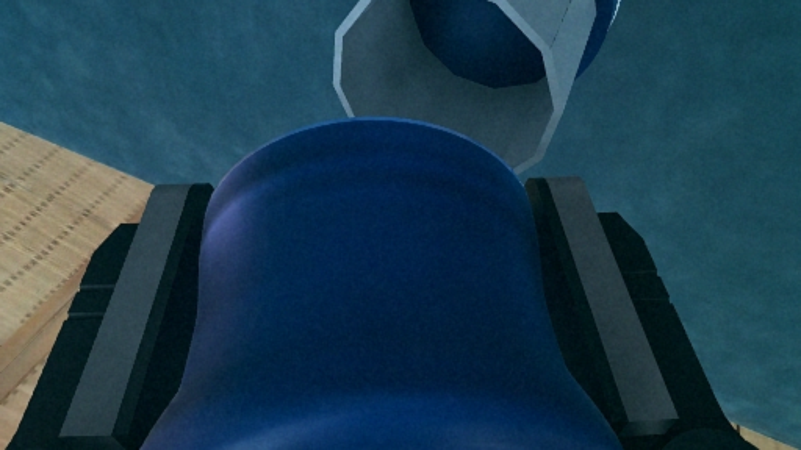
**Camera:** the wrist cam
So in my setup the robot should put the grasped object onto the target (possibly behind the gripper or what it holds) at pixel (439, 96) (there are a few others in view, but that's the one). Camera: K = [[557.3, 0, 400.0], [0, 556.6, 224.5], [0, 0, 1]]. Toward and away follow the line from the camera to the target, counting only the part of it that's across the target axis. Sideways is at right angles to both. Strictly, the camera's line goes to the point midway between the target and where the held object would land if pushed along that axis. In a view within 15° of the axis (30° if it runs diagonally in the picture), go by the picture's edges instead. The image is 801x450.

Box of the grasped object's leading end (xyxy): [203, 117, 531, 333]
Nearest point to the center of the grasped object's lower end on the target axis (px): (369, 209)
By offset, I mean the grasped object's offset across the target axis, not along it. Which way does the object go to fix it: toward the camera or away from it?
Toward the camera, 7 mm.
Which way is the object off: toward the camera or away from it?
Away from the camera, 7 mm.
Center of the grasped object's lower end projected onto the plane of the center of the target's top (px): (437, 134)
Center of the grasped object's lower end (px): (371, 247)
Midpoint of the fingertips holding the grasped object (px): (372, 241)
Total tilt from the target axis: 26 degrees
